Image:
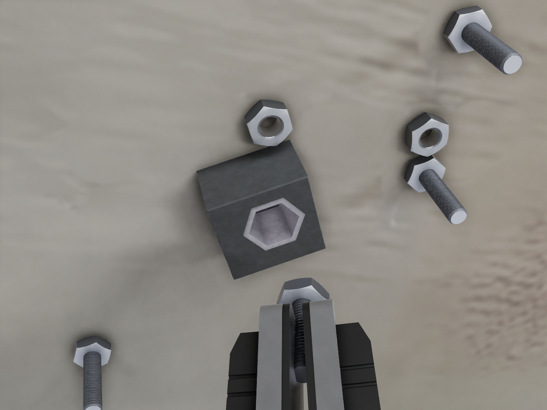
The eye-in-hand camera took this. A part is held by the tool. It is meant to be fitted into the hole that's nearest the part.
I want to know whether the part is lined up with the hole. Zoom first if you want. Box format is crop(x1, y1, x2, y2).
crop(160, 160, 410, 410)
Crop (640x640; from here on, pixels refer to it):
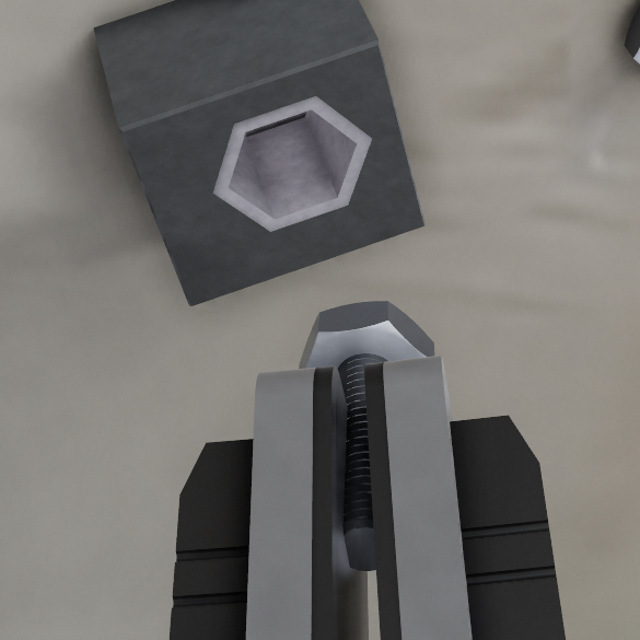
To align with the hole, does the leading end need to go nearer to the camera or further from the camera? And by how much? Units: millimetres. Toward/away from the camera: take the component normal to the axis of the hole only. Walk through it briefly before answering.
Leading end at (366, 350), hole at (292, 165)
Gap along the axis ≈ 30.2 mm
Pushed straight in, it lands at (294, 163)
Its miss has a component of 1.8 px nearer to the camera
Scale that way ≈ 6.84 px/mm
Offset = 1.8 / 6.84 = 0.3 mm
=> 0.3 mm further
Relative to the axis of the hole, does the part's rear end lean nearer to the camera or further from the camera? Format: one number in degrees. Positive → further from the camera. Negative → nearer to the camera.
-11
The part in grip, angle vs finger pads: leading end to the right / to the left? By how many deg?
0°
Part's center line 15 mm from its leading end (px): (366, 455)
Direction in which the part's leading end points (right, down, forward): [0.04, -0.50, 0.86]
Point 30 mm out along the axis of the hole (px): (363, 351)
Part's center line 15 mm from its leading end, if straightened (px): (410, 465)
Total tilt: 17°
